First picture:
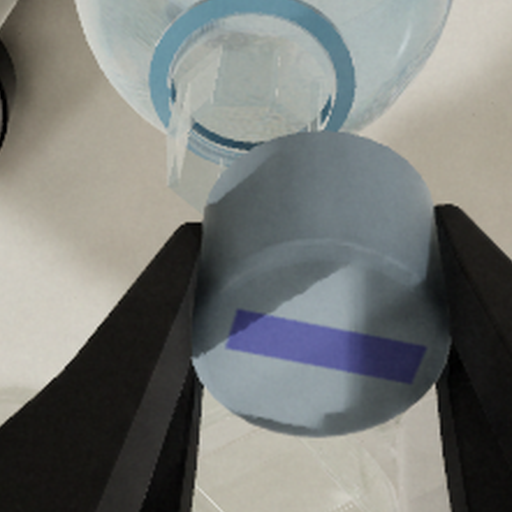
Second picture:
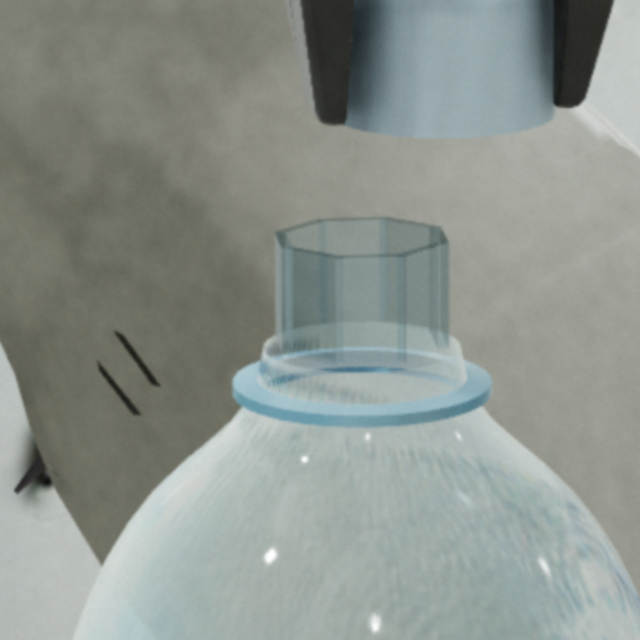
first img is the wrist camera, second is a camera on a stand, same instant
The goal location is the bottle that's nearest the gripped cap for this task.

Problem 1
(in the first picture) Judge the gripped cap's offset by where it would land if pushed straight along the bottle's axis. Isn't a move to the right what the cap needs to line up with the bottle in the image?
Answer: No
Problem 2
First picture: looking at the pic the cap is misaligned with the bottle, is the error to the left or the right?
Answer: to the right
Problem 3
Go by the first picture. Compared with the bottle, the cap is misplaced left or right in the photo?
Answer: Right
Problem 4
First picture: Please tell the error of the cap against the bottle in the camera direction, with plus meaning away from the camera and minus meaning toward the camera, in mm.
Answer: -3.0 mm
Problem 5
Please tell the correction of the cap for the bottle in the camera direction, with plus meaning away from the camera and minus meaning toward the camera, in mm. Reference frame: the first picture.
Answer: +3.0 mm
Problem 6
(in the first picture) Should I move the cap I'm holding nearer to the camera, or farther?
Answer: I should move it farther.
